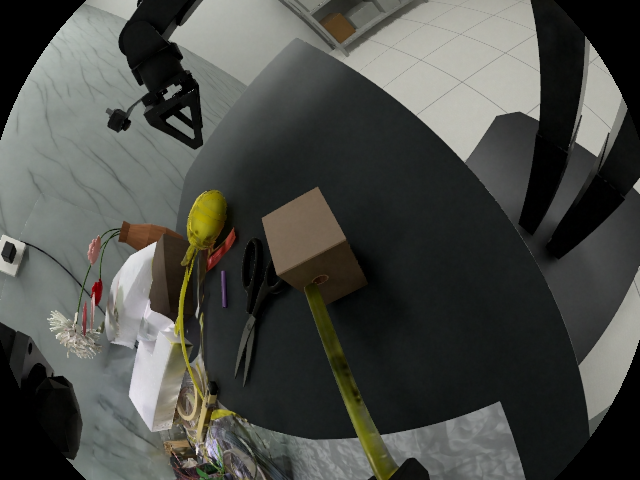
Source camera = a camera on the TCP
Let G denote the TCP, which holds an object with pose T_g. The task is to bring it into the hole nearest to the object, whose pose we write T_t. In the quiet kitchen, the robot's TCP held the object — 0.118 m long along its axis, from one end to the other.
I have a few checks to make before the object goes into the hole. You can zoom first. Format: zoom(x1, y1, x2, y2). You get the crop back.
zoom(270, 250, 370, 350)
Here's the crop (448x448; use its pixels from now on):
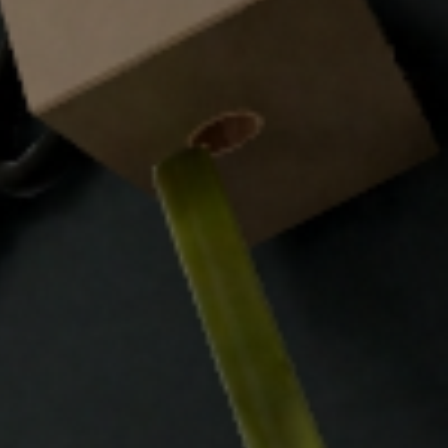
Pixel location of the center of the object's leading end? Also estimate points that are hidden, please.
[179, 157]
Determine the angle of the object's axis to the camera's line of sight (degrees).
57 deg
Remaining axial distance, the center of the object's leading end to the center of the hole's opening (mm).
1.7 mm
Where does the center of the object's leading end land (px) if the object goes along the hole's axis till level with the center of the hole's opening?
[174, 146]
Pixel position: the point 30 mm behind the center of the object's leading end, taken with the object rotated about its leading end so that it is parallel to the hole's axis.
[268, 389]
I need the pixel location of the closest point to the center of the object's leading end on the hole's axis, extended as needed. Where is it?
[230, 145]
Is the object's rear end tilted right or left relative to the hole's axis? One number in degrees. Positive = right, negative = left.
0
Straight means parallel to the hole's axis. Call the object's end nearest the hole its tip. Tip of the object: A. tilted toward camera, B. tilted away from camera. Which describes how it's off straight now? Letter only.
B
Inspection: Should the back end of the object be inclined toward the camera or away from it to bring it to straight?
The back end should be inclined 8° away from the camera.
